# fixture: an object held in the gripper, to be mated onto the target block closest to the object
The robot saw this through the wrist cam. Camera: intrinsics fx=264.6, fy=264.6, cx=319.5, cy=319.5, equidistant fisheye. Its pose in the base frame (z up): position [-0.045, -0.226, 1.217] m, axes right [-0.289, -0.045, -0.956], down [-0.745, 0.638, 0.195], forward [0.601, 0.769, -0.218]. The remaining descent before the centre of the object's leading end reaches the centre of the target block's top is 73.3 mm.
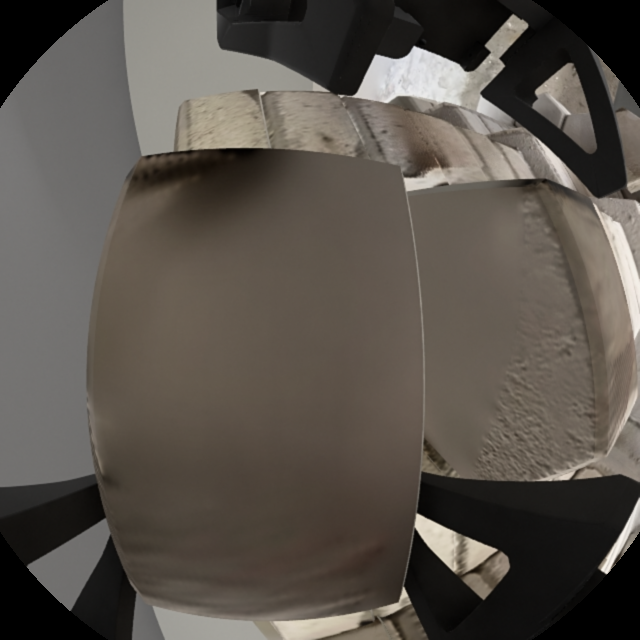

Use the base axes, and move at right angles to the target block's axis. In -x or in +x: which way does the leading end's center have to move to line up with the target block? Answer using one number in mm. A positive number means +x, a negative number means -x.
-5.8

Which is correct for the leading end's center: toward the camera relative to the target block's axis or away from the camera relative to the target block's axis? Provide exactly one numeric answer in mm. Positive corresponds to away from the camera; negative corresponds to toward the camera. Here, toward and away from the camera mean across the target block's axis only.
8.4

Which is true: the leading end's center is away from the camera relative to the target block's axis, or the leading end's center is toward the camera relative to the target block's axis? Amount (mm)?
away, 8.4 mm

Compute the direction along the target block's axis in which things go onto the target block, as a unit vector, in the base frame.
[0.00, 0.00, -1.00]

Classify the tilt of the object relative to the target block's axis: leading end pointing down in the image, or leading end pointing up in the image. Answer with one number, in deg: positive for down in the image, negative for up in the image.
13

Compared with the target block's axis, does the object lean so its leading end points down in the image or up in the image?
down

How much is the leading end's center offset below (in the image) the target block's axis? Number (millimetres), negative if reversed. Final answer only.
-2.6

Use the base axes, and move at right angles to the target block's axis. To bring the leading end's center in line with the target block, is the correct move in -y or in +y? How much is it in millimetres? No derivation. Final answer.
-y, 6.6 mm

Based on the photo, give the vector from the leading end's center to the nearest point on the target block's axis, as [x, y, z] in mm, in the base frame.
[-5.8, -6.6, 0.0]
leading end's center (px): x=329, y=380
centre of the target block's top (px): x=444, y=351
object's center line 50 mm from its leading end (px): x=238, y=379
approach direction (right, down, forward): [0.96, -0.20, 0.22]
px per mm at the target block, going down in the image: 1.6
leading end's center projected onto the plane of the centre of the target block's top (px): x=436, y=349
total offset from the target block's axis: 8.8 mm
